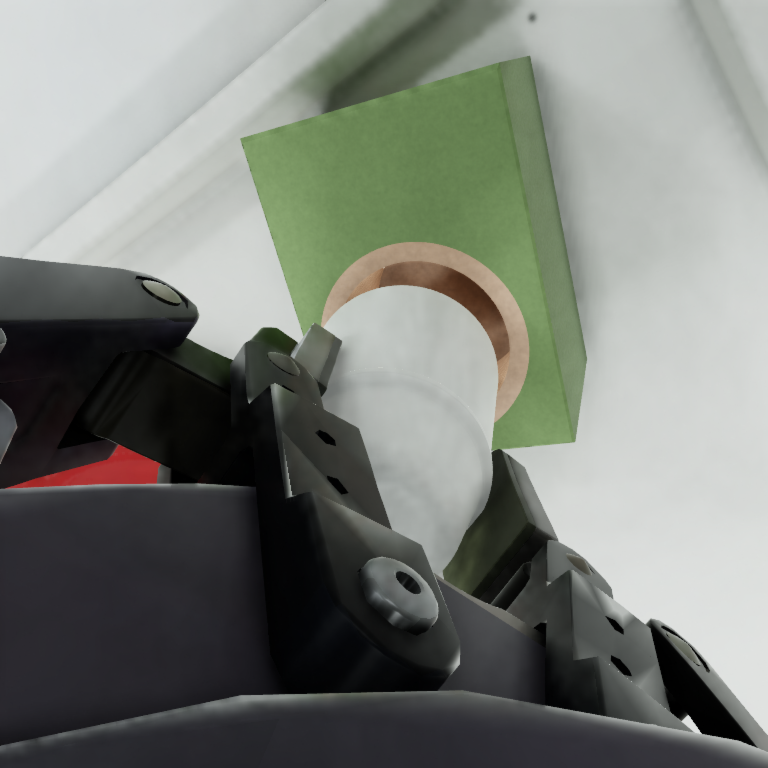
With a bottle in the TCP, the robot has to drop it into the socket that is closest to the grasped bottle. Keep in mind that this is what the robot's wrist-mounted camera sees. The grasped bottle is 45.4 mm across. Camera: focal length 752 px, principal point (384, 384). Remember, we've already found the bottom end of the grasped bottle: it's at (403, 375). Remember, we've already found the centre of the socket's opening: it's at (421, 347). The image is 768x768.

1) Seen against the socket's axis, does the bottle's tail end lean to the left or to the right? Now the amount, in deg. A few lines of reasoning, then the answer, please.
Leading end at (403, 375)
50 mm back along its center line: (383, 474)
If it were straight, that would be at (332, 481)
The difference has a component of 49.8 px to the right
At about 5.22 px/mm, that's 49.8 / 5.22 = 9.5 mm
Its tail end leans asin(9.5 / 50) = 11° that way, so its leading end points to the left
Answer: Right, 11 degrees
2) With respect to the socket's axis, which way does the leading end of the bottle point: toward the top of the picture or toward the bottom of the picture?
Down
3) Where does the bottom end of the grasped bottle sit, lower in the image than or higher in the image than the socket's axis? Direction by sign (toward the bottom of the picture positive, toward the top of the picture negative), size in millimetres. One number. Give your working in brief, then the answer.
Leading end at (403, 375), socket at (421, 347)
Gap along the axis ≈ 17.5 mm
Pushed straight in, it lands at (421, 349)
Its miss has a component of 1.7 px toward the bottom of the picture
Scale that way ≈ 3.51 px/mm
Offset = 1.7 / 3.51 = 0.5 mm
Answer: 0.5
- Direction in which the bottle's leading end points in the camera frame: [0.10, -0.37, 0.92]
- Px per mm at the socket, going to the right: 3.7
